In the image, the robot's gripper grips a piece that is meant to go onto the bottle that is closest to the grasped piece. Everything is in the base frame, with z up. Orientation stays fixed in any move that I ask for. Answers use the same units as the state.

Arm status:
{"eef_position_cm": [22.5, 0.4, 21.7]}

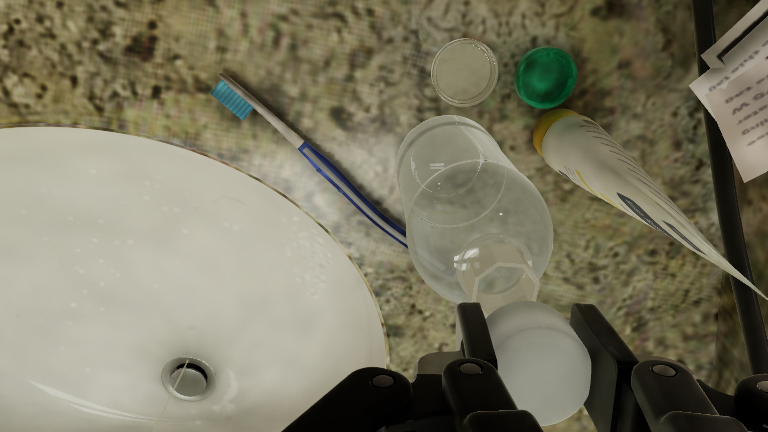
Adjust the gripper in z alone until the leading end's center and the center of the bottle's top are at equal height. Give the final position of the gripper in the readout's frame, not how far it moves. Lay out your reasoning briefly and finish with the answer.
Now at [22.5, 0.4, 21.7]
Move by [0.0, 0.0, -3.0]
x: 22.5 + 0.0 = 22.5
y: 0.4 + 0.0 = 0.4
z: 21.7 - 3.0 = 18.7
Answer: [22.5, 0.4, 18.7]
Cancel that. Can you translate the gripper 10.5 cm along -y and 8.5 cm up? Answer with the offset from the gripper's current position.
[0.0, -10.5, 8.5]
